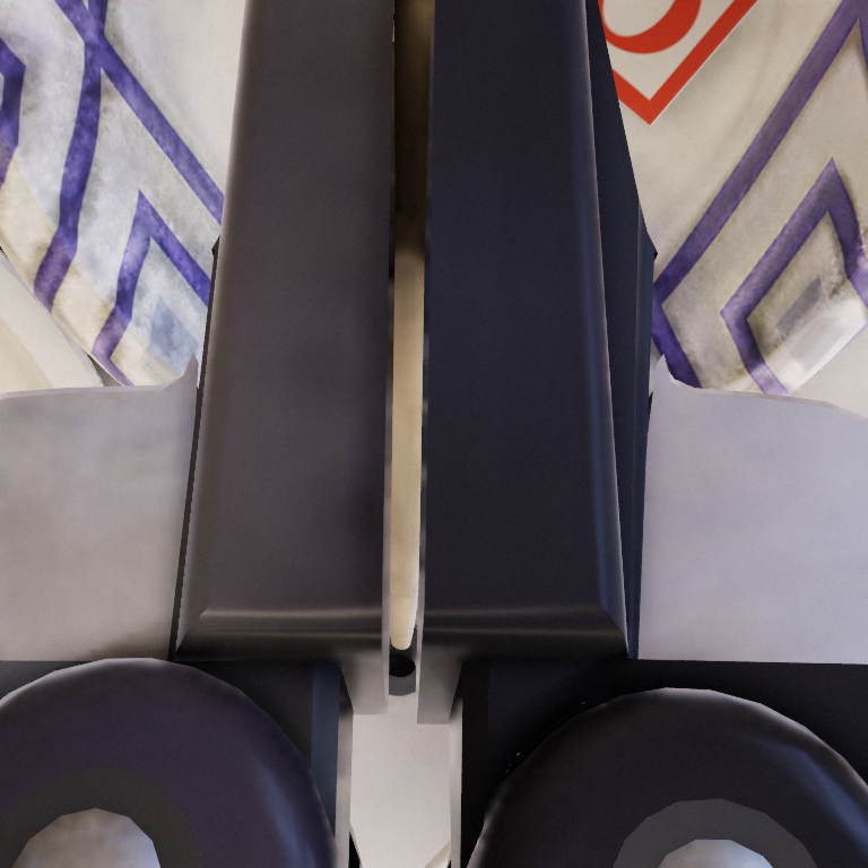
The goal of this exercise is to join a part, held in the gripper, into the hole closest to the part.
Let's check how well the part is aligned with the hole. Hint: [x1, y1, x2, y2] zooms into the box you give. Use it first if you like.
[350, 580, 470, 700]
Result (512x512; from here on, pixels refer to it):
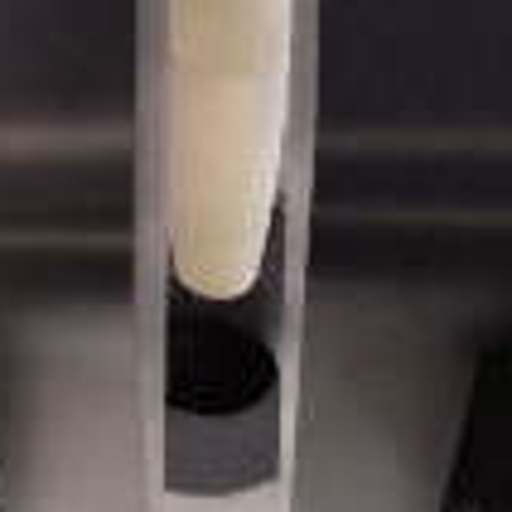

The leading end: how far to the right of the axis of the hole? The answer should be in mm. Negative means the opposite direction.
0

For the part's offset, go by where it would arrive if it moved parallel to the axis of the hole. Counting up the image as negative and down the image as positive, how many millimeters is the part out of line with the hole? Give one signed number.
-2 mm

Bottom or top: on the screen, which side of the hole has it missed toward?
top

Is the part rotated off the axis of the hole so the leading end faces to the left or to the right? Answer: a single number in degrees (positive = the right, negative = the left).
0
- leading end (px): [216, 266]
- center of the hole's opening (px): [206, 339]
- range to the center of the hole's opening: 21.2 cm
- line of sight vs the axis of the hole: 10 degrees
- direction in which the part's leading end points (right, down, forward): [-0.04, 0.37, 0.93]

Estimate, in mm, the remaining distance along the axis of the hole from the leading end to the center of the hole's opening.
Hard to tell from nearly end-on: roughly 0 to 17 mm. A side view would help.
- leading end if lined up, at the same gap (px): [207, 316]
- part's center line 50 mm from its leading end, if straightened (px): [225, 18]
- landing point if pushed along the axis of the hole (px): [215, 291]
